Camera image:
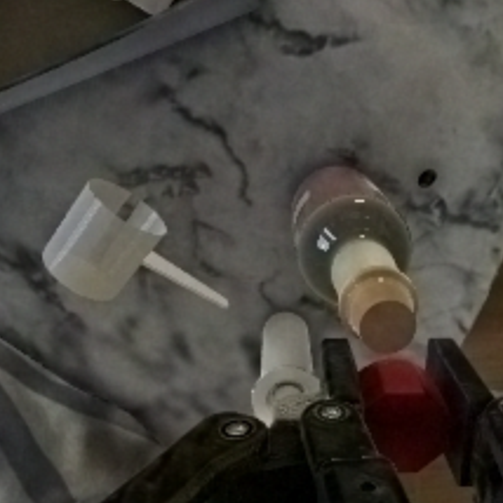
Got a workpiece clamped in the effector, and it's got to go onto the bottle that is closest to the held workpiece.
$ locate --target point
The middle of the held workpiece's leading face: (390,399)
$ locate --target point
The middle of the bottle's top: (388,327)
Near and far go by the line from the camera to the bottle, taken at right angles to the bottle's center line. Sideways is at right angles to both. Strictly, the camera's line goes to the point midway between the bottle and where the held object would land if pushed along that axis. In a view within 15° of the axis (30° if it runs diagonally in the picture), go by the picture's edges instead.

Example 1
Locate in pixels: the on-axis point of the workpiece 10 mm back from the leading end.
(397,422)
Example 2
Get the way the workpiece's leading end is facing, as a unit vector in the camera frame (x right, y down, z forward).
[-0.06, -0.42, 0.91]
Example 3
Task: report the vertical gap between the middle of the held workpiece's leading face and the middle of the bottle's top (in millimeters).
34
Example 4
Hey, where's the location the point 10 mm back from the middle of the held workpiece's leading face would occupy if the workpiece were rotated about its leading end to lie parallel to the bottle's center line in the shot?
(397,419)
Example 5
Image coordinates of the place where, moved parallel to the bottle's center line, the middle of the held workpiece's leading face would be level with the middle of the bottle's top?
(370,344)
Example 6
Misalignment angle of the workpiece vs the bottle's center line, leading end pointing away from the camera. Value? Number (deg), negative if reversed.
-5
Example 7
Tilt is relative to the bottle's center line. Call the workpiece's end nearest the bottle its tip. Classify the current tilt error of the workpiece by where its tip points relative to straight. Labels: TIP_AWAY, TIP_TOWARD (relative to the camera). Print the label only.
TIP_TOWARD
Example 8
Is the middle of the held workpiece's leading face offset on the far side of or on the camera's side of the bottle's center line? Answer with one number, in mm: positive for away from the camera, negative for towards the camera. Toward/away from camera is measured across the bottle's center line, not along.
3
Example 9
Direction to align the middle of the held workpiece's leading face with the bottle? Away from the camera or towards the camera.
Towards
